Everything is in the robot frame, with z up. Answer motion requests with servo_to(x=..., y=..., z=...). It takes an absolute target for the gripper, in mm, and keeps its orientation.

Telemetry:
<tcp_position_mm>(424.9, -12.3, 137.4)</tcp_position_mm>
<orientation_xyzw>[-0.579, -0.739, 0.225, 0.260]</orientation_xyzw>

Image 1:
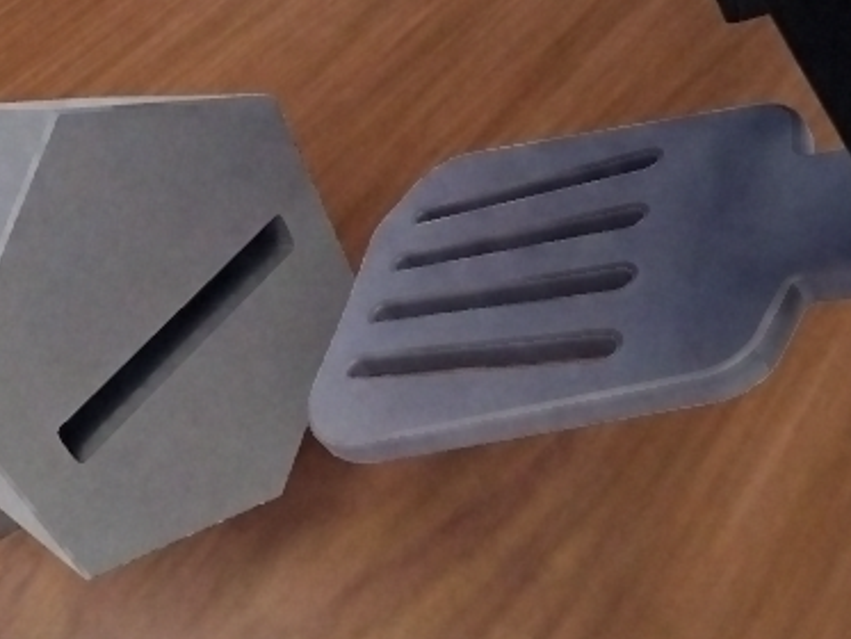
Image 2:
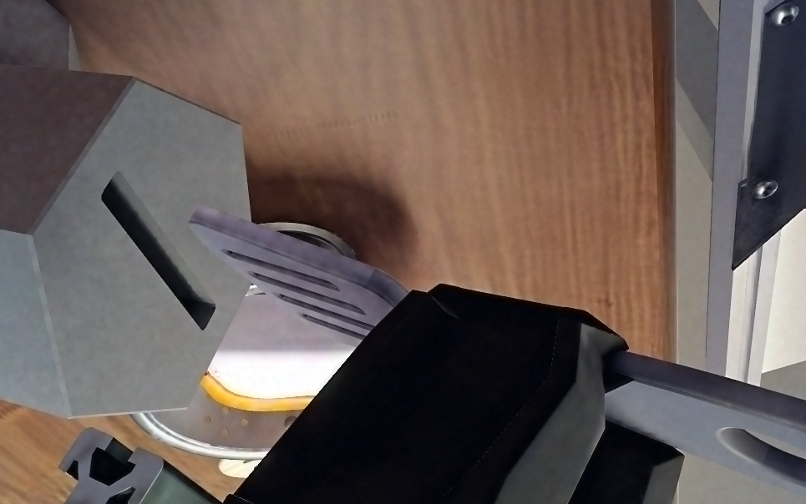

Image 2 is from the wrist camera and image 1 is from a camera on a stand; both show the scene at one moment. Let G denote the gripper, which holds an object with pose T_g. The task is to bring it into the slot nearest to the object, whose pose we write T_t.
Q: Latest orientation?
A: [-0.579, -0.739, 0.225, 0.260]
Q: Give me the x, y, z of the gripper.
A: (424.9, -12.3, 137.4)
